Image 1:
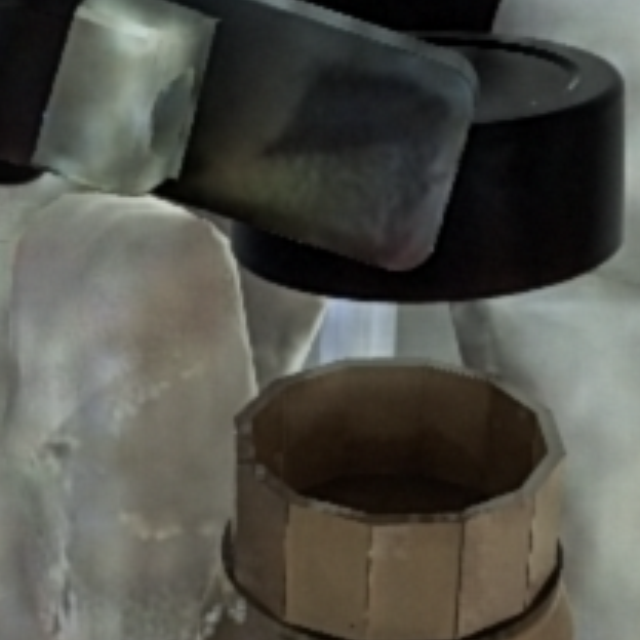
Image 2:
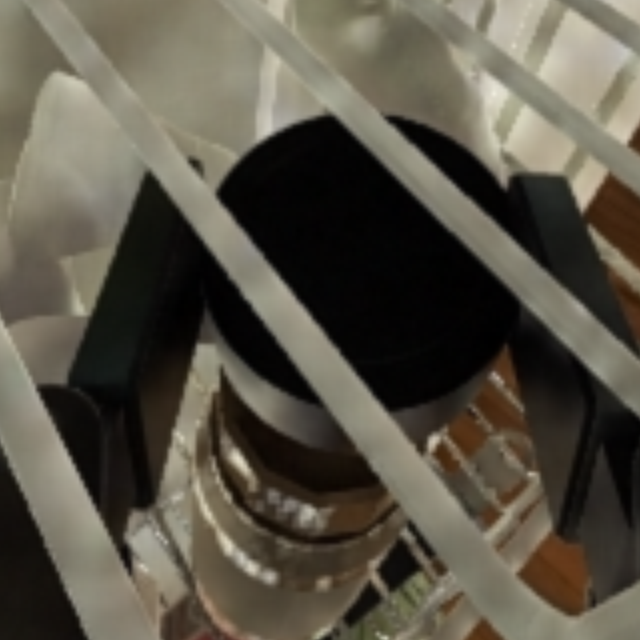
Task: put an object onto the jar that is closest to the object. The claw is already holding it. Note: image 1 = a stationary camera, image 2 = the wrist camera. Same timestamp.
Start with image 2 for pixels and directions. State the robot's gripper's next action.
Tilt the object's rear end 5° to the right and 7° away from the viewer, pivoting on its bottom. Move the object 2.0 mm toward the viewer. Then guide it straight on.
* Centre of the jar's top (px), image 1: (400, 433)
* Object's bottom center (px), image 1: (428, 235)
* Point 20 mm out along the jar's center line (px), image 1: (409, 282)
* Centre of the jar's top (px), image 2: (327, 382)
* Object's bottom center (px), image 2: (354, 295)
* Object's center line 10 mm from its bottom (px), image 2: (356, 265)
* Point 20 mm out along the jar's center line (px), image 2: (343, 326)
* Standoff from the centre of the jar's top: 26.5 mm
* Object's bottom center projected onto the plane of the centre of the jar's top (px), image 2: (332, 372)
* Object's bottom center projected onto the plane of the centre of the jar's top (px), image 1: (415, 438)
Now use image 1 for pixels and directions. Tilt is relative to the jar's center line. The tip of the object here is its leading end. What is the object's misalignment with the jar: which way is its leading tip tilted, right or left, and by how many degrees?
Right, 5 degrees
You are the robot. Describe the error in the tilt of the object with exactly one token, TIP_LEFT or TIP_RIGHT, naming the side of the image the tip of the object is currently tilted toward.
TIP_RIGHT
